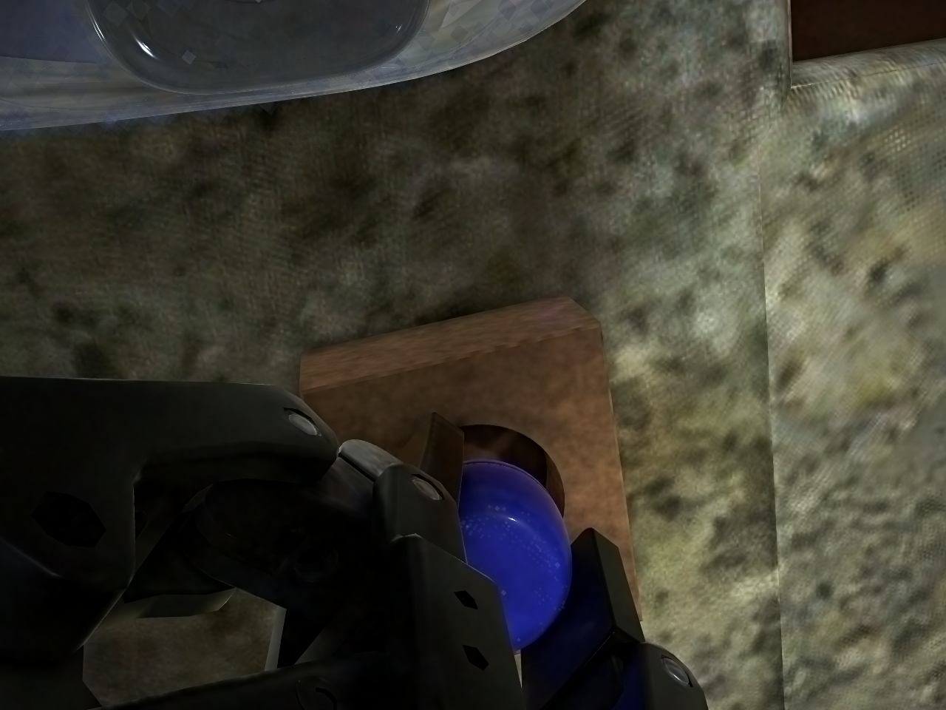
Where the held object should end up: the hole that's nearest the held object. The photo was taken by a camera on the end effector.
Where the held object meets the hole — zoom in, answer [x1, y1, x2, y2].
[310, 350, 620, 660]
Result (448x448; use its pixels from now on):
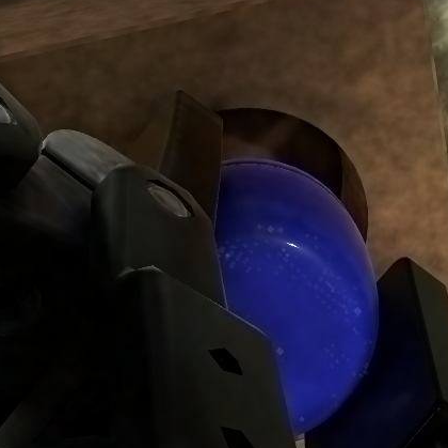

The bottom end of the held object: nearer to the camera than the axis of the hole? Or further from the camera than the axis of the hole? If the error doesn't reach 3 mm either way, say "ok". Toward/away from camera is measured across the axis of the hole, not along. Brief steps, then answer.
Leading end at (248, 259), hole at (238, 234)
Gap along the axis ≈ 7.4 mm
Pushed straight in, it lands at (238, 233)
Its miss has a component of 0.4 px nearer to the camera
Scale that way ≈ 6.57 px/mm
Offset = 0.4 / 6.57 = 0.1 mm
So: ok

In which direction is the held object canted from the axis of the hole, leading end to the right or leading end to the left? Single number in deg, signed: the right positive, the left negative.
8

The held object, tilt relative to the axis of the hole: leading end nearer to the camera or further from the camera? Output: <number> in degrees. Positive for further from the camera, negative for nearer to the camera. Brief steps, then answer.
Leading end at (248, 259)
10 mm back along its center line: (248, 292)
If it were straight, that would be at (262, 297)
The difference has a component of 9.6 px nearer to the camera
At about 7.14 px/mm, that's 9.6 / 7.14 = 1.3 mm
Its tail end leans asin(1.3 / 10) = 7° that way, so its leading end points further from the camera
So: 7
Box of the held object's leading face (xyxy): [138, 155, 359, 360]
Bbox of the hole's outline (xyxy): [104, 108, 367, 351]
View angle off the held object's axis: 23 deg
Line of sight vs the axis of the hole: 28 deg
